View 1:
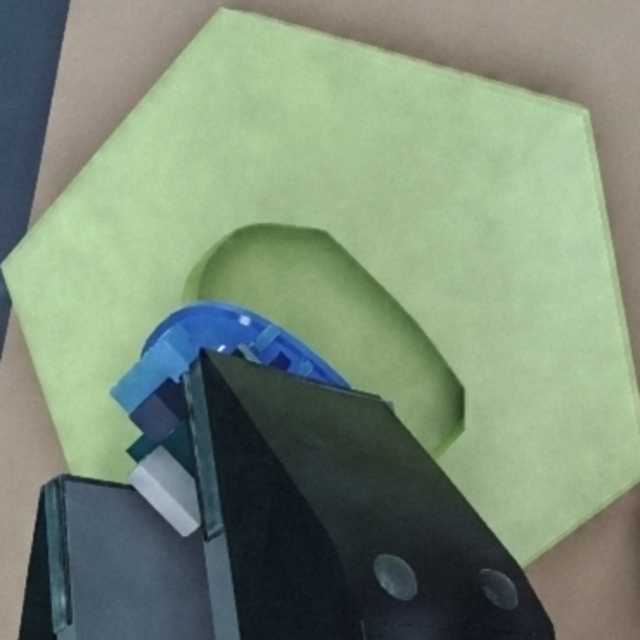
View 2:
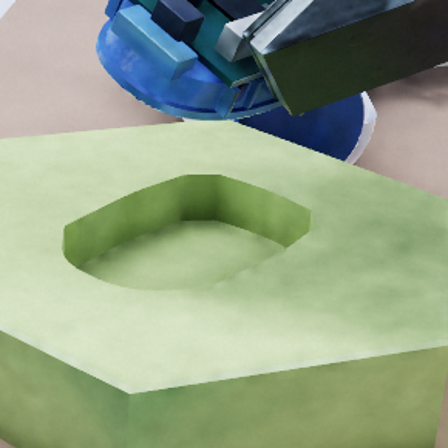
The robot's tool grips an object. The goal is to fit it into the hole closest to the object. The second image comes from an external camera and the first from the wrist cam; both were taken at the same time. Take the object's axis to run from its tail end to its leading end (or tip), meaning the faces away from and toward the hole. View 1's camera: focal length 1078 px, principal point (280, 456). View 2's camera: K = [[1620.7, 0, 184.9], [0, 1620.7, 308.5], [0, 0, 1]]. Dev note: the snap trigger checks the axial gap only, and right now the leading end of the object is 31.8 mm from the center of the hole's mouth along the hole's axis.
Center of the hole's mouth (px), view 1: (314, 365)
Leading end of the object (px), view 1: (289, 438)
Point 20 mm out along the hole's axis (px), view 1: (288, 400)
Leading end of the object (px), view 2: (205, 63)
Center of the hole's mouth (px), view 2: (185, 230)
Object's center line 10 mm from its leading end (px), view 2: (225, 18)
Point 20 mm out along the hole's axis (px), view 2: (192, 130)
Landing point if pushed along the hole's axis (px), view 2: (193, 224)
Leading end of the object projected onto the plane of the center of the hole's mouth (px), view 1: (329, 376)
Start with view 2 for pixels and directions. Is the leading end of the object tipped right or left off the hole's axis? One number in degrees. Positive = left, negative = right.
17
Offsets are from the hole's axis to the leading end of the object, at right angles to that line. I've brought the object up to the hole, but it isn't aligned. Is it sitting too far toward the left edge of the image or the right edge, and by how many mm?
The right edge, 1 mm
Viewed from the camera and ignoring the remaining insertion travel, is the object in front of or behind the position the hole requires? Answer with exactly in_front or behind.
behind
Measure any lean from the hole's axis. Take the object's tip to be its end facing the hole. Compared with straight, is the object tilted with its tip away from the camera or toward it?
It's tilted with its tip away from the camera.
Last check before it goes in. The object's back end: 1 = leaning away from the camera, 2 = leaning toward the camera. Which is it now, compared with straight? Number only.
2
